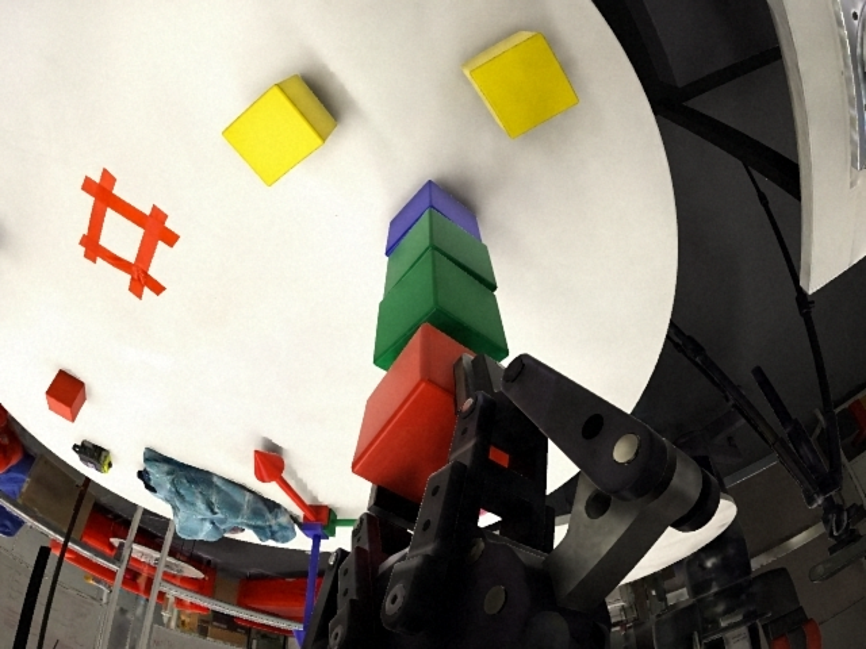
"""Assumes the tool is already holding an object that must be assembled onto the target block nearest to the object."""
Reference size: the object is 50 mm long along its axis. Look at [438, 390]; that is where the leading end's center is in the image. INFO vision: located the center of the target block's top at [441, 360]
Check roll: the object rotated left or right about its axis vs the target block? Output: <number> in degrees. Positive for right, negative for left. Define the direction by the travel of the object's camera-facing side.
-6
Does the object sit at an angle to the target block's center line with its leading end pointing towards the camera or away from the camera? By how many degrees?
Away, 20°
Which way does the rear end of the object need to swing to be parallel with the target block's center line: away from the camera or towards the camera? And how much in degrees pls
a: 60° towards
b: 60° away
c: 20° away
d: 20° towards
c
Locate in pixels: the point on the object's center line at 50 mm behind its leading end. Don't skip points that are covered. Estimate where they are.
[440, 461]
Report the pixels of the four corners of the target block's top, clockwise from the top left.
[371, 365], [435, 305], [511, 355], [445, 404]
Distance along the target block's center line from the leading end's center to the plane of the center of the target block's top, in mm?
18.7 mm
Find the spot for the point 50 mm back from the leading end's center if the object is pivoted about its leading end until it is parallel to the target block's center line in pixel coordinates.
[443, 488]
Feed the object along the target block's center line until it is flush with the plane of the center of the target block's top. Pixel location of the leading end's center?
[437, 360]
